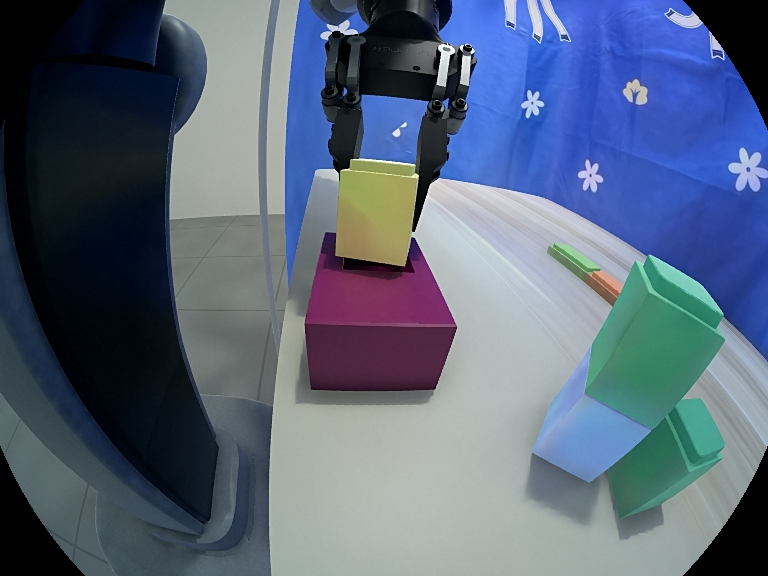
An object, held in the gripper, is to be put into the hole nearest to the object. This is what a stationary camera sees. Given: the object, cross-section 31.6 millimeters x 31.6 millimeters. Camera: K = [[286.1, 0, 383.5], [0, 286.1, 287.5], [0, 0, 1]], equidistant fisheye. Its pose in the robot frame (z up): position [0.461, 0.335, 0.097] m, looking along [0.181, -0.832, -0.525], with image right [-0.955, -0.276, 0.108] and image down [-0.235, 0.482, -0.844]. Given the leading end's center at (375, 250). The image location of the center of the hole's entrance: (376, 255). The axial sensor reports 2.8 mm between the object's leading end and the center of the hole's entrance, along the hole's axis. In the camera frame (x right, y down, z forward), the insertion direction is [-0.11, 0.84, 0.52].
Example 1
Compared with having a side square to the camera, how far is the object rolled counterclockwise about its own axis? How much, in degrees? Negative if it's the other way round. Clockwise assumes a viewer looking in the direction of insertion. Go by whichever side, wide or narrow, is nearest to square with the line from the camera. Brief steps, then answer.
Across its leading end, its midline runs from (344, 245) to (407, 254)
Square to the camera, that would run from (343, 247) to (407, 253)
So it's rolled about 9° clockwise
Answer: -9
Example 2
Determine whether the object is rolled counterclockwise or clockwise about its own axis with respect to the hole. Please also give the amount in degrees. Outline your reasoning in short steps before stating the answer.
Across its leading end, its midline runs from (344, 245) to (407, 254)
Matched to the hole, that would run from (343, 248) to (407, 252)
So it's rolled about 15° clockwise
Answer: clockwise, 15°
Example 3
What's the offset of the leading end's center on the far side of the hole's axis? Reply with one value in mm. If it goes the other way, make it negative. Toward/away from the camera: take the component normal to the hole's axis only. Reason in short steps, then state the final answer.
Leading end at (375, 250), hole at (376, 255)
Gap along the axis ≈ 2.8 mm
Pushed straight in, it lands at (375, 255)
Its miss has a component of 0.1 px toward the camera
Scale that way ≈ 0.86 px/mm
Offset = 0.1 / 0.86 = 0.1 mm
Answer: -0.1
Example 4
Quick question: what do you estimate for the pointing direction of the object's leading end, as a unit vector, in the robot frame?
[-0.03, 0.08, -1.00]
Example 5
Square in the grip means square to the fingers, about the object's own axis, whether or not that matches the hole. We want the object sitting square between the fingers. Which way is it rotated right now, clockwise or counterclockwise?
Right now it's rotated clockwise, by 7°.
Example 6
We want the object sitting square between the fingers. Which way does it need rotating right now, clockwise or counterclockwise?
It needs rotating counterclockwise, by 7°.
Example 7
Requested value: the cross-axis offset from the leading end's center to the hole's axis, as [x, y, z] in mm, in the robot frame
[-0.7, -0.3, 0.0]
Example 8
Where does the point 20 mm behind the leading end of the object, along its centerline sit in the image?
(379, 210)
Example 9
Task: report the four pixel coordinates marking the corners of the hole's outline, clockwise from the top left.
(344, 240), (403, 244), (415, 272), (342, 269)
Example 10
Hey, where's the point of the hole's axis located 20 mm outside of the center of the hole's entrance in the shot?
(380, 216)
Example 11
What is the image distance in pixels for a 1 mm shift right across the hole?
2.0
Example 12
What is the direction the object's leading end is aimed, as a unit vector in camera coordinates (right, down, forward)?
[-0.10, 0.89, 0.45]
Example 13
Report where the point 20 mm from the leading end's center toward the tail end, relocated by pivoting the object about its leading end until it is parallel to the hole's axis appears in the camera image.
(380, 211)
